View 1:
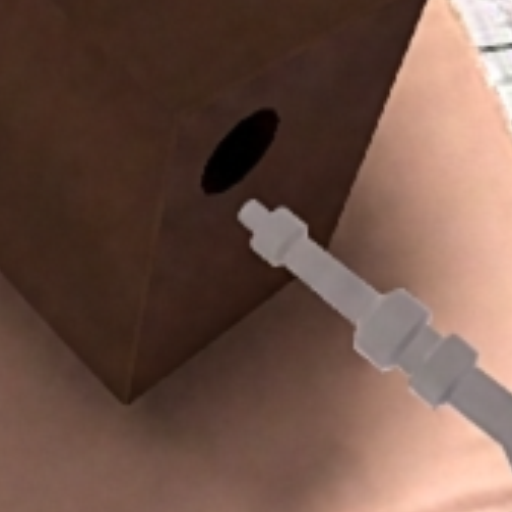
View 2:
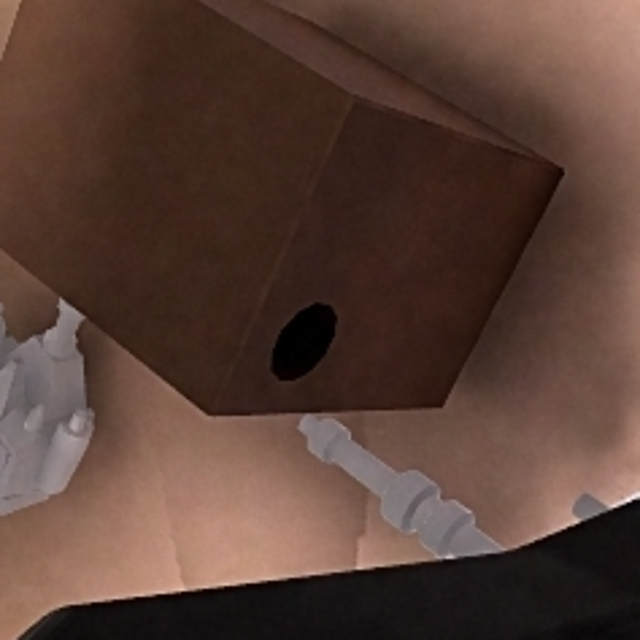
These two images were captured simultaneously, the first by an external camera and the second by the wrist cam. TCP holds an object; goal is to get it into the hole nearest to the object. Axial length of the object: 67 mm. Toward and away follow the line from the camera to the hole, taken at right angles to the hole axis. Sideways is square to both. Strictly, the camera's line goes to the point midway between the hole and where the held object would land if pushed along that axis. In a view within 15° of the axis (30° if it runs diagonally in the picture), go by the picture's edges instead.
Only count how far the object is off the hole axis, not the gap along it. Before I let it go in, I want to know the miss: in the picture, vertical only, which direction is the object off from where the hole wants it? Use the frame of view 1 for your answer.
Down
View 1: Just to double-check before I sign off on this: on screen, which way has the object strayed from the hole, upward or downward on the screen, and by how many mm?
Downward, 3.4 mm
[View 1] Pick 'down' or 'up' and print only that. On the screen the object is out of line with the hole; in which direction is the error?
down
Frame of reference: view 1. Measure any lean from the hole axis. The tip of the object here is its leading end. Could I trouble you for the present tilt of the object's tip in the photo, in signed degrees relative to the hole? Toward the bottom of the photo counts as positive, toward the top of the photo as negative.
+1.5°
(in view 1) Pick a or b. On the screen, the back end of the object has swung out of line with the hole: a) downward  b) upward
b
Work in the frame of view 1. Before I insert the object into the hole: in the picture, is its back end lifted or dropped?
Lifted
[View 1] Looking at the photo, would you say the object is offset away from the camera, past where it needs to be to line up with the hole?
No
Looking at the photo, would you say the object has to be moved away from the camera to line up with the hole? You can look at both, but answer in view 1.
Yes
